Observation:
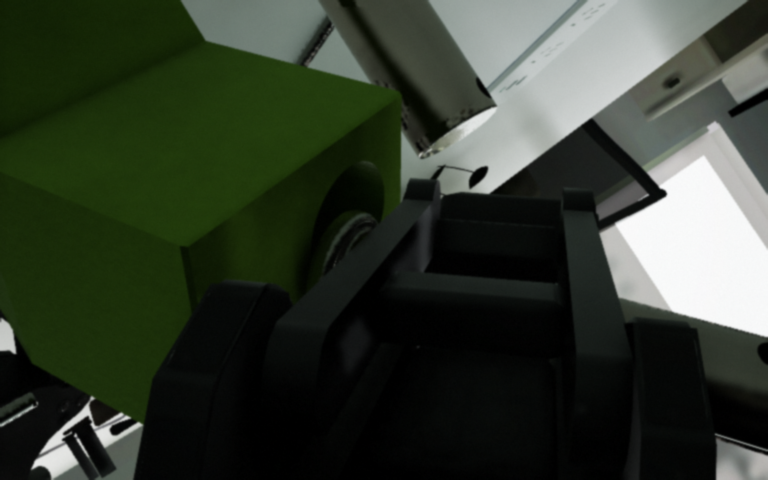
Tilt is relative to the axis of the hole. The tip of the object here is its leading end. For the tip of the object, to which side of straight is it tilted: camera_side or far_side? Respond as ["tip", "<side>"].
["tip", "camera_side"]
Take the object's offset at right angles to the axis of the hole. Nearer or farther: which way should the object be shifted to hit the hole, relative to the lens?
Farther
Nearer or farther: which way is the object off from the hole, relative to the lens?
Nearer
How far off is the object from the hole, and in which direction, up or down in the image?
6.8 mm down
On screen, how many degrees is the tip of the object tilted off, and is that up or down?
4°, down
